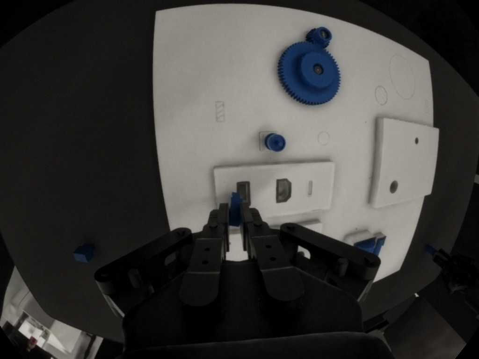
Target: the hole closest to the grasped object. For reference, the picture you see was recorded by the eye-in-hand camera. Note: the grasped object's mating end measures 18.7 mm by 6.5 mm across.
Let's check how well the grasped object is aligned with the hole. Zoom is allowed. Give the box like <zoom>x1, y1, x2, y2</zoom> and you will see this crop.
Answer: <zoom>200, 160, 300, 260</zoom>
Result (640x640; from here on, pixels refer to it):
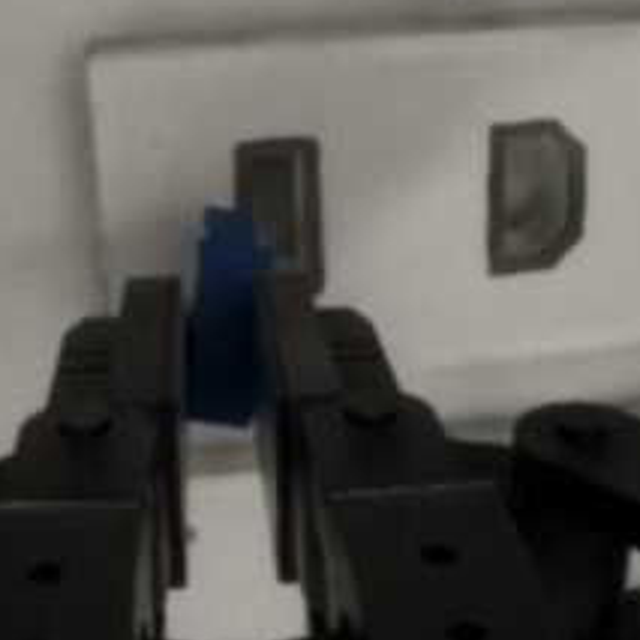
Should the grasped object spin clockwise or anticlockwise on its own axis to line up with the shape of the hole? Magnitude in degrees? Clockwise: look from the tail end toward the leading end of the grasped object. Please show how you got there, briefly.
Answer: Across its leading end, its midline runs from [191, 260] to [237, 267]
Matched to the hole, that would run from [190, 265] to [238, 263]
So it's rolled about 14° clockwise
Final answer: anticlockwise, 14°
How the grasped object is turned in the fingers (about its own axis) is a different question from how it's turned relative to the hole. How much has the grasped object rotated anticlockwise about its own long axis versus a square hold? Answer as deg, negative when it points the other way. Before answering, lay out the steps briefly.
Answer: Across its leading end, its midline runs from [191, 260] to [237, 267]
Square in the fingers, that would run from [190, 265] to [238, 263]
So it's rolled about 13° clockwise
Final answer: -13
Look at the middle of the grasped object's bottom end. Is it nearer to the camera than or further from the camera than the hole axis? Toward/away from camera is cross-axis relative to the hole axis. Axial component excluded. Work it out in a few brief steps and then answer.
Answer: Leading end at [214, 264], hole at [279, 221]
Gap along the axis ≈ 5.0 mm
Pushed straight in, it lands at [211, 251]
Its miss has a component of 10.3 px further from the camera
Scale that way ≈ 6.68 px/mm
Offset = 10.3 / 6.68 = 1.5 mm
Final answer: further
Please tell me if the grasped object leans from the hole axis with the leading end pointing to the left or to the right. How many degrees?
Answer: right, 6°
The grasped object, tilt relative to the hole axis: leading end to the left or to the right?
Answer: right
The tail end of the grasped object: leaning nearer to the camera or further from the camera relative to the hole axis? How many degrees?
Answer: further, 14°
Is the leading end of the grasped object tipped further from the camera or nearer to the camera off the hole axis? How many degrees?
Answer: nearer, 14°
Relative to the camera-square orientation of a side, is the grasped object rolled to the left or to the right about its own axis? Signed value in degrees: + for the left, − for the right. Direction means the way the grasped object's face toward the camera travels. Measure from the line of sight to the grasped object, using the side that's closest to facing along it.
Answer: -14
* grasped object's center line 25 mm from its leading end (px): [221, 388]
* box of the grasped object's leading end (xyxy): [178, 204, 253, 319]
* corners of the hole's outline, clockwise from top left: [249, 156], [303, 152], [308, 283], [255, 287]
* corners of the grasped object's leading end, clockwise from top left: [204, 204], [253, 212], [223, 319], [178, 313]
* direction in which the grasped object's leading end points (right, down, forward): [-0.06, -0.50, 0.86]
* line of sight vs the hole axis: 21°
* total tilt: 15°
